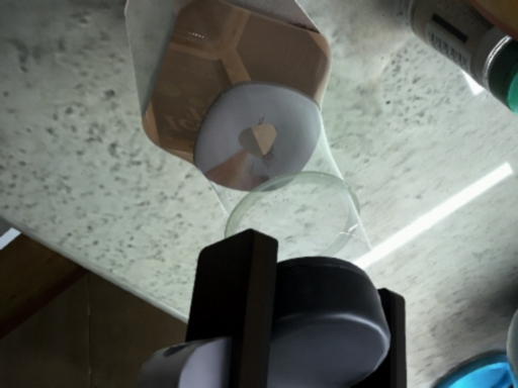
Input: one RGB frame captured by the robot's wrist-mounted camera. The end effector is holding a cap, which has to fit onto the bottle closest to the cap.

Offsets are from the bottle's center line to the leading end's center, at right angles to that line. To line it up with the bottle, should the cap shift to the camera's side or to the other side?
the camera's side
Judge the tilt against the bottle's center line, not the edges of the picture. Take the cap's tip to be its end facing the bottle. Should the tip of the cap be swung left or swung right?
It should be swung left.
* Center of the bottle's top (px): [318, 277]
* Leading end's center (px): [297, 306]
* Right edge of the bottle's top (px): [375, 254]
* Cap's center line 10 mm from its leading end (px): [306, 341]
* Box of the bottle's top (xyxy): [259, 233, 374, 316]
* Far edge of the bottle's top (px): [330, 309]
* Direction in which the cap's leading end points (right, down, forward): [-0.16, -0.67, 0.72]
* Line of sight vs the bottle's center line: 53°
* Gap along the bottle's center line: 3.9 mm
